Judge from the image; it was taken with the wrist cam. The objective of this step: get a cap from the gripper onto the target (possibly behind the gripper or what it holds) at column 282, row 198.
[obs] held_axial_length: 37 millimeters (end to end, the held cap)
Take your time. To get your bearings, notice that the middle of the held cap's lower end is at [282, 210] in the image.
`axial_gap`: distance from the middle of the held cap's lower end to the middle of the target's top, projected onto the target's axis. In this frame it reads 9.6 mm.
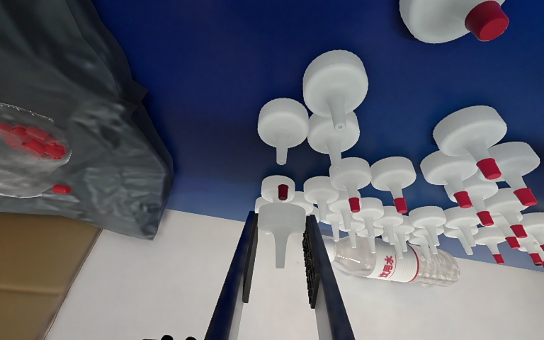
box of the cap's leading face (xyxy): [258, 202, 305, 217]
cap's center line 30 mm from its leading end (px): [280, 256]
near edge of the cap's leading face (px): [282, 202]
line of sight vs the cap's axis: 72 degrees
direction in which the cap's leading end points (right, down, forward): [0.06, -0.87, 0.48]
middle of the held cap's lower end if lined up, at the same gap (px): [282, 210]
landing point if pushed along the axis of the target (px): [282, 198]
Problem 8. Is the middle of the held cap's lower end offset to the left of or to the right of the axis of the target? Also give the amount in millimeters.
left, 0.1 mm
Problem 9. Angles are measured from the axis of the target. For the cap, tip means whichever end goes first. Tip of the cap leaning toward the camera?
Yes
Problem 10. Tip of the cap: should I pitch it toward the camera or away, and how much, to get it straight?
Away, 6°
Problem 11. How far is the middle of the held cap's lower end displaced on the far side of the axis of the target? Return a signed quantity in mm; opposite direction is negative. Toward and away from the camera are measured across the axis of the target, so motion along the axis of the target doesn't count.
-0.2
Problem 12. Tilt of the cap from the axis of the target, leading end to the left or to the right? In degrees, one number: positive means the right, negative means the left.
0
